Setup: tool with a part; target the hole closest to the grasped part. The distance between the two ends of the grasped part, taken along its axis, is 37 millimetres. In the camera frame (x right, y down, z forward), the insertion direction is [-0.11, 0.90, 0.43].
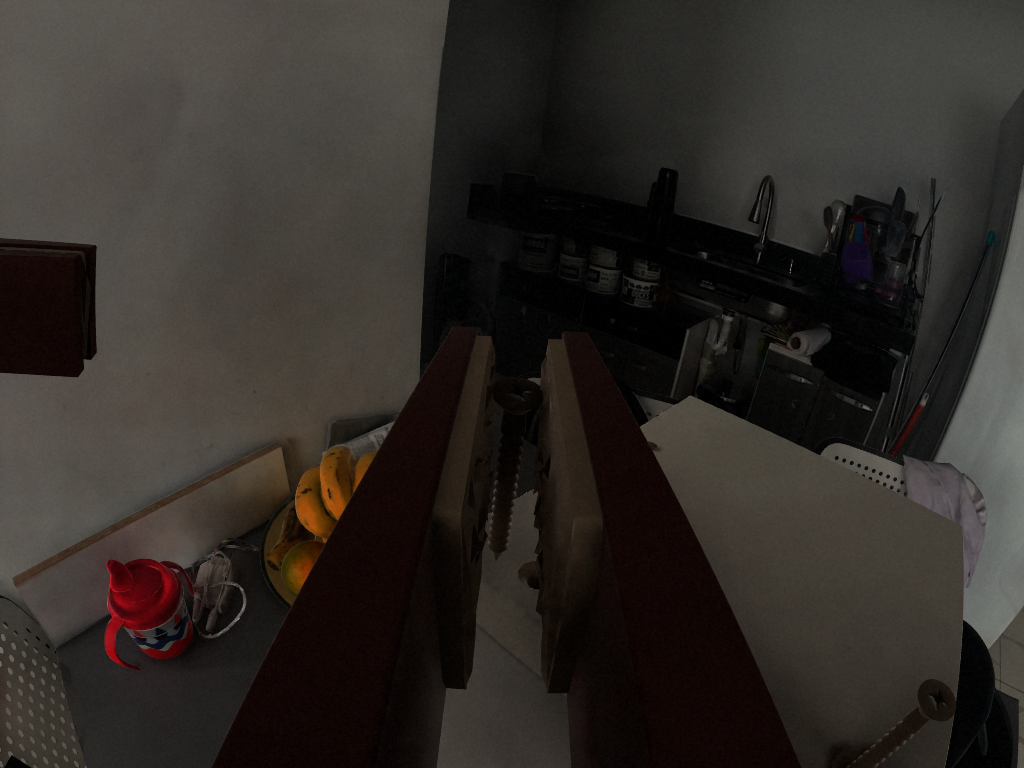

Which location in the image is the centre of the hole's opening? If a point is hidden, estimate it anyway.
(538, 575)

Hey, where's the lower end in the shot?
(495, 561)

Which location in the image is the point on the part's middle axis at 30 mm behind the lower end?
(513, 430)

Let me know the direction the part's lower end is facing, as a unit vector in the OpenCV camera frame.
[-0.10, 0.84, 0.53]

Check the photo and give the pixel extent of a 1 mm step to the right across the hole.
5.3

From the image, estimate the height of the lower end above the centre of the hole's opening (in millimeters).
5 mm

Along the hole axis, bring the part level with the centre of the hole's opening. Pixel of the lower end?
(493, 579)

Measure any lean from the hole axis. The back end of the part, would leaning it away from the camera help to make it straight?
Yes

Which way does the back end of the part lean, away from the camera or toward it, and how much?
Toward the camera, 6.6 degrees.

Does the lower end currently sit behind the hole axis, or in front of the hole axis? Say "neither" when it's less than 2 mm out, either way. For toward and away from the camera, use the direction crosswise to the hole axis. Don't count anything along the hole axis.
In front

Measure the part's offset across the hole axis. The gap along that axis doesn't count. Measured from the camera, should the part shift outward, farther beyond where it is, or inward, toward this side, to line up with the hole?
Outward

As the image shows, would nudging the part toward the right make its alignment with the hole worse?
No
